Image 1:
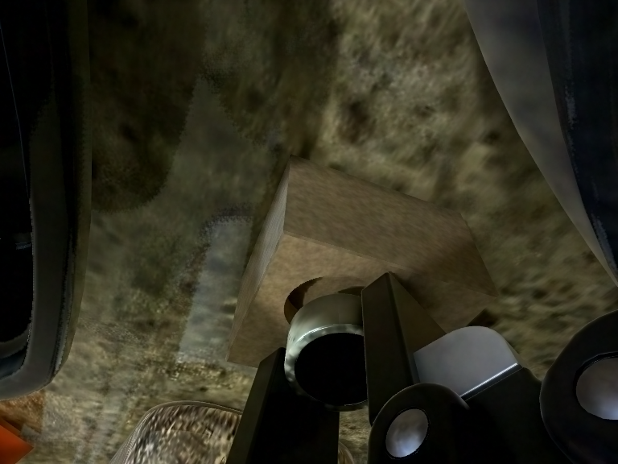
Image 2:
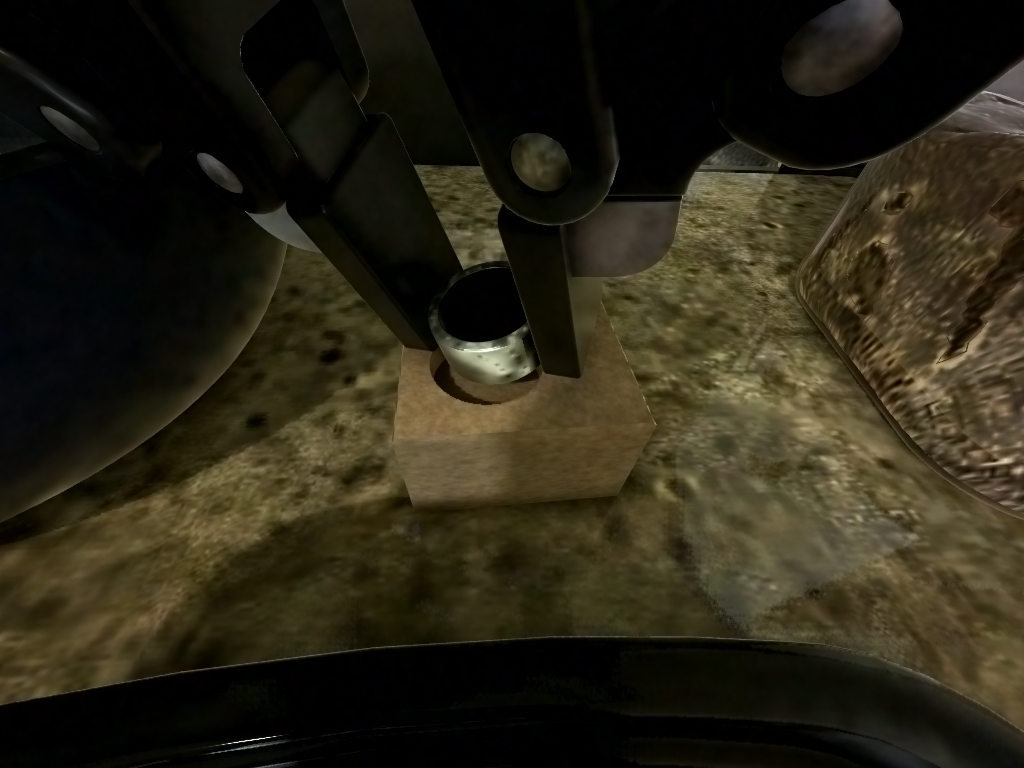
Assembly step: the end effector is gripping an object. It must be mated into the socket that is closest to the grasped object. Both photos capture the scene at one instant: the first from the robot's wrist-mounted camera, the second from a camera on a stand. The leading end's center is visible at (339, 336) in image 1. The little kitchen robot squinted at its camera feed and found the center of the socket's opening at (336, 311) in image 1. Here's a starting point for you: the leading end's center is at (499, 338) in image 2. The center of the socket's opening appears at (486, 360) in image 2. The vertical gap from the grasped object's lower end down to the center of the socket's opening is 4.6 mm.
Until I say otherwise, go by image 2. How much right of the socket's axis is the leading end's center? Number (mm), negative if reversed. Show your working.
Leading end at (499, 338), socket at (486, 360)
Gap along the axis ≈ 4.6 mm
Pushed straight in, it lands at (498, 353)
Its miss has a component of 11.7 px right
Scale that way ≈ 4.55 px/mm
Offset = 11.7 / 4.55 = 2.6 mm
Answer: 2.6
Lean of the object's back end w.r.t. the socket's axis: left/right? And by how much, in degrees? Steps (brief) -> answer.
Leading end at (499, 338)
10 mm back along its center line: (488, 304)
If it were straight, that would be at (500, 299)
The difference has a component of 12.3 px left
At about 5.2 px/mm, that's 12.3 / 5.2 = 2.4 mm
Its back end leans asin(2.4 / 10) = 14° that way, so its leading end points right
Answer: left, 14°
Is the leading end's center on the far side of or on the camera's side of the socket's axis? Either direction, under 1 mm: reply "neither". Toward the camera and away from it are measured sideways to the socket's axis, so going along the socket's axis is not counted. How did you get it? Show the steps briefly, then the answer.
Image 2: leading end at (499, 338), socket at (486, 360)
Image 1: leading end at (339, 336), socket at (336, 311)
Let g be the gap along the axis, d the offset away from image 2's camera, and s the offset to the right in image 2
s ≈ 2.6 mm
In image 2 it looks 4.7 mm out along the axis: 0.71 g + 0.7 d - 0.02 s = 4.7
In image 1 it looks 0.5 mm across the axis (right is positive): 0.86 d - 0.51 s = 0.5
Solving: g = 4.6 mm, d = 2.1 mm
Answer: far side
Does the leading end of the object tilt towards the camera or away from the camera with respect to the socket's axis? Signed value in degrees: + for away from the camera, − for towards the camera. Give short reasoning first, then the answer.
If it were straight, the object would be seen about 49° from end-on
It's seen about 42° from end-on
Its back end leans 49 - 42 = 7° towards the camera, so its leading end points away from the camera
Answer: 7
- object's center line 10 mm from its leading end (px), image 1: (341, 368)
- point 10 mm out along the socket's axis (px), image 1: (338, 348)
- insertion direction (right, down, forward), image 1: [0.02, -0.64, 0.76]
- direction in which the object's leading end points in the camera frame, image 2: [0.19, 0.55, 0.82]
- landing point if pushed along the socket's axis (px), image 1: (338, 320)
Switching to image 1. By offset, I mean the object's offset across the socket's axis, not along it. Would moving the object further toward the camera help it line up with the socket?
Yes
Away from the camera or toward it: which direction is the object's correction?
Toward the camera.
